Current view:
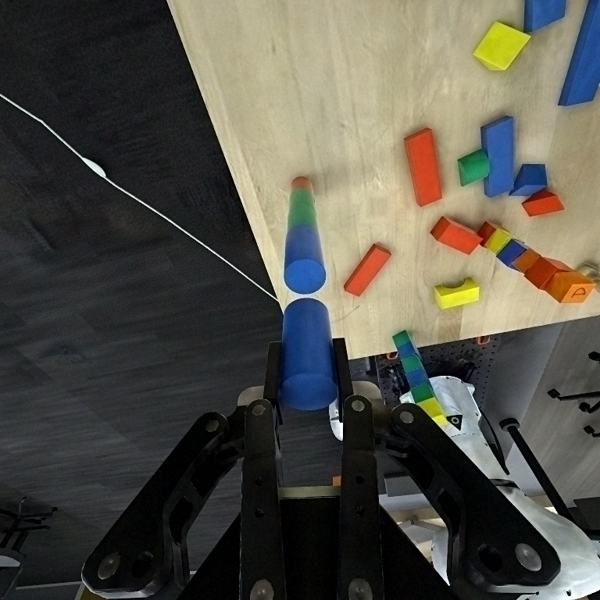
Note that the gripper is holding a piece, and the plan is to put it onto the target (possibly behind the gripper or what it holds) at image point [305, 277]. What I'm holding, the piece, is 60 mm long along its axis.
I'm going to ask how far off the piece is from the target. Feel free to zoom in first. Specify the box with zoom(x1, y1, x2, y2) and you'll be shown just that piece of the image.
zoom(200, 240, 420, 460)
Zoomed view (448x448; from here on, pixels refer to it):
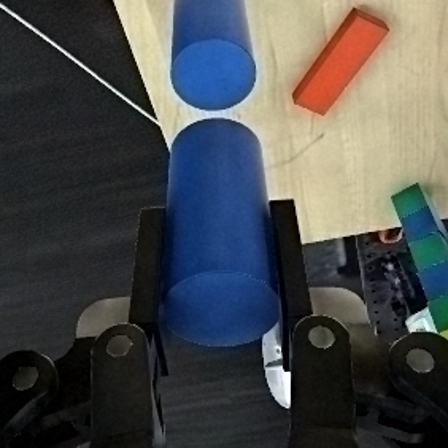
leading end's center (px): (216, 153)
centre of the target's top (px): (213, 77)
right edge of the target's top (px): (257, 74)
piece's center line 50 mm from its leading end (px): (220, 279)
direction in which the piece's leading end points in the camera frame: [-0.01, -0.59, 0.80]
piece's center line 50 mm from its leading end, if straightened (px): (223, 282)
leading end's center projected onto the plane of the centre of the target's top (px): (213, 108)
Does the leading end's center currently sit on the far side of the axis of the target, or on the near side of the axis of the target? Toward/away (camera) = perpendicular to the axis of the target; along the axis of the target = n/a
far side
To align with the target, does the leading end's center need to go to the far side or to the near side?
near side
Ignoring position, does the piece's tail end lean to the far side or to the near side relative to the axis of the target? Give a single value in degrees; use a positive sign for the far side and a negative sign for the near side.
-1.1
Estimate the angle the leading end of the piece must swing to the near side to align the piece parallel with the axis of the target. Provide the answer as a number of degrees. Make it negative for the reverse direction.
1.1
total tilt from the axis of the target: 1.4°
